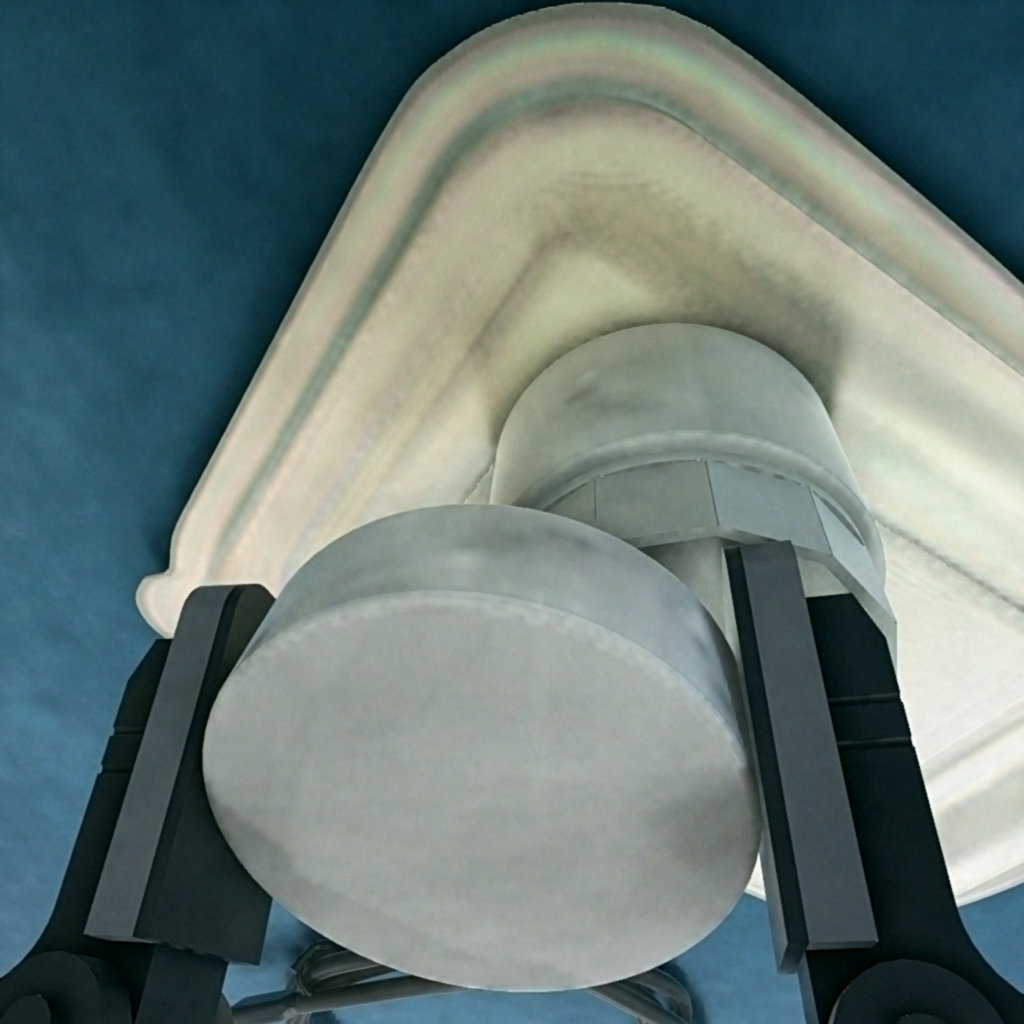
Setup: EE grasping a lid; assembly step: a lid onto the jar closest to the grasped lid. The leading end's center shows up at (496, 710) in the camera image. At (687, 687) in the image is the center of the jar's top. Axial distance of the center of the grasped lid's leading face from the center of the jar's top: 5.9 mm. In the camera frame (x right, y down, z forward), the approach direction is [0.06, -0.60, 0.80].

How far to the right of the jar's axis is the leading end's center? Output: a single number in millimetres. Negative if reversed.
-21.6

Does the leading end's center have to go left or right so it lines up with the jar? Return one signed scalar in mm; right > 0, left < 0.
21.6

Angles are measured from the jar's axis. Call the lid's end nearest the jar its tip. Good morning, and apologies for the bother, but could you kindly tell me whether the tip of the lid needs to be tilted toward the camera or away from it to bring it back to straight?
Toward

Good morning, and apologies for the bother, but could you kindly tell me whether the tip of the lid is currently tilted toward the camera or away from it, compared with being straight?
Away

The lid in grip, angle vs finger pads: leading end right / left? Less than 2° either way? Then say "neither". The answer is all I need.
neither

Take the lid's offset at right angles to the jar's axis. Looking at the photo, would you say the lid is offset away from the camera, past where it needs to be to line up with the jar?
No

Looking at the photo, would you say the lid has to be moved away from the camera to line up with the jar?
Yes

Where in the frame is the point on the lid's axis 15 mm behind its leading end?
(473, 819)

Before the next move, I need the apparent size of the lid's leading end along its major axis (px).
489 px

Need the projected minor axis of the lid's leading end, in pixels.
363 px

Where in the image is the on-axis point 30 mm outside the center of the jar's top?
(721, 944)

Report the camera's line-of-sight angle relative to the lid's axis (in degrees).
44°

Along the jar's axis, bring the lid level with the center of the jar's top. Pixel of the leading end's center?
(500, 671)

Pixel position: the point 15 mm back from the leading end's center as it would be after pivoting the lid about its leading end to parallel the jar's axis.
(485, 831)
